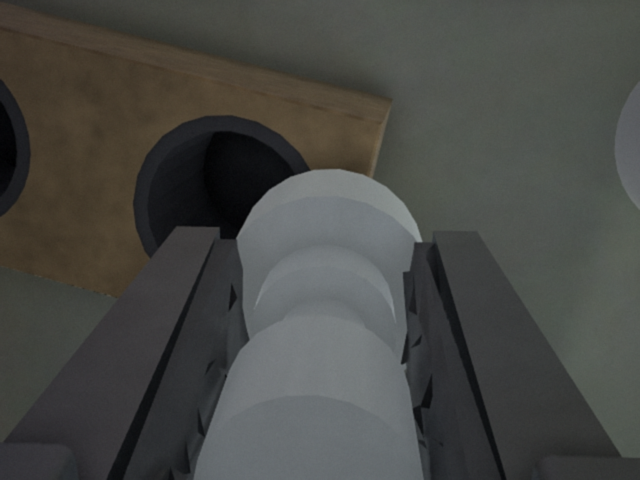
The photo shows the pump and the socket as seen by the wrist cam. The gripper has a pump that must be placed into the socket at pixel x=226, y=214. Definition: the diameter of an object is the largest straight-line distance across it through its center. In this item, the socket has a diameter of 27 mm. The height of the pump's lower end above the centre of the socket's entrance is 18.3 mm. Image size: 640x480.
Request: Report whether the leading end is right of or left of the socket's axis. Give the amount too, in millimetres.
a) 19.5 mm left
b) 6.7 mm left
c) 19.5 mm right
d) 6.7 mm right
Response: c
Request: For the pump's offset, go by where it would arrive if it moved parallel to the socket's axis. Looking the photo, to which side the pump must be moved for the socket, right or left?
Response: Left
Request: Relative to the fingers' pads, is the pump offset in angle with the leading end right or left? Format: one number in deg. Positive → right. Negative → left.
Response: 1.0
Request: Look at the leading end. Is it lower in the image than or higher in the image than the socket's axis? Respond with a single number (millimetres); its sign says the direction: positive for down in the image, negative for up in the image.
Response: 0.5
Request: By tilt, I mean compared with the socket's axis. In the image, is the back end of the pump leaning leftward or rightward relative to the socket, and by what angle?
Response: Rightward, 5.2°
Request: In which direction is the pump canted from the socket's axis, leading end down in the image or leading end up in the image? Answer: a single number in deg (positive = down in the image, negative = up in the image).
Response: -1.5
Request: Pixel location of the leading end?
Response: (330, 259)
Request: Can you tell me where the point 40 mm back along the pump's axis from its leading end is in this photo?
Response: (310, 430)
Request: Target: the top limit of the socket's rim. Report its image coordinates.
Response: (222, 130)
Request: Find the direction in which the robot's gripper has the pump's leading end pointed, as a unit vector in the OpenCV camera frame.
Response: [0.05, -0.32, 0.94]
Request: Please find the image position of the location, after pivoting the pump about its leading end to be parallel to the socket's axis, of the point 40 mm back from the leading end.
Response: (266, 417)
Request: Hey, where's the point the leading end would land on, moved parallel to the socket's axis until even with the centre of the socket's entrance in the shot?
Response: (345, 221)
